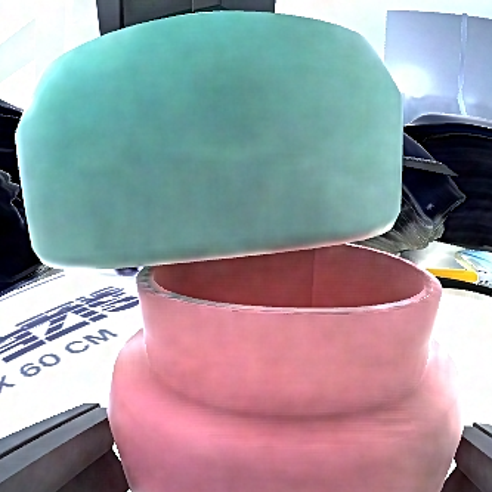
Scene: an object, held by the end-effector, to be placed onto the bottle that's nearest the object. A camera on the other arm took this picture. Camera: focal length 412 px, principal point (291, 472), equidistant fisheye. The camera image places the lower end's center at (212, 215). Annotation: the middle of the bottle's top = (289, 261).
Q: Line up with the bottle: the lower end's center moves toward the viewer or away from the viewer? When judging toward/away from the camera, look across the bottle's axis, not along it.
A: toward
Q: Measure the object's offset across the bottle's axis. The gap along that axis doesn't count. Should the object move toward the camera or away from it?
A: toward
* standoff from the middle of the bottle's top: 8.0 mm
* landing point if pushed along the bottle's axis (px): (214, 251)
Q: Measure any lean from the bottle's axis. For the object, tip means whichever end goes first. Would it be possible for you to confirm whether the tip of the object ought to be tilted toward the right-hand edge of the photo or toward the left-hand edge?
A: It ought to be tilted toward the left-hand edge.
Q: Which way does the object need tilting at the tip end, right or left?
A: Left
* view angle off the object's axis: 80°
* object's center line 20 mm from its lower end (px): (206, 123)
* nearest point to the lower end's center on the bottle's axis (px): (290, 221)
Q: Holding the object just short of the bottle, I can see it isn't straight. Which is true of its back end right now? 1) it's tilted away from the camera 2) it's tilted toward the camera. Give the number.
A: 2
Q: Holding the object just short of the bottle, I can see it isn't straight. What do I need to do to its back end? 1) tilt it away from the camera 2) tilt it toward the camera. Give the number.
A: 1
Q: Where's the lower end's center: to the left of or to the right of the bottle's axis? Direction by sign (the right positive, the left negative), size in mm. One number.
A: -14.9
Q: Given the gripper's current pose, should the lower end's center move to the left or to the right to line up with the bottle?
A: right
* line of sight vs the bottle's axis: 76°
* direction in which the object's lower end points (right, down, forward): [0.01, 0.69, 0.72]
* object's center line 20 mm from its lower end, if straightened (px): (211, 123)
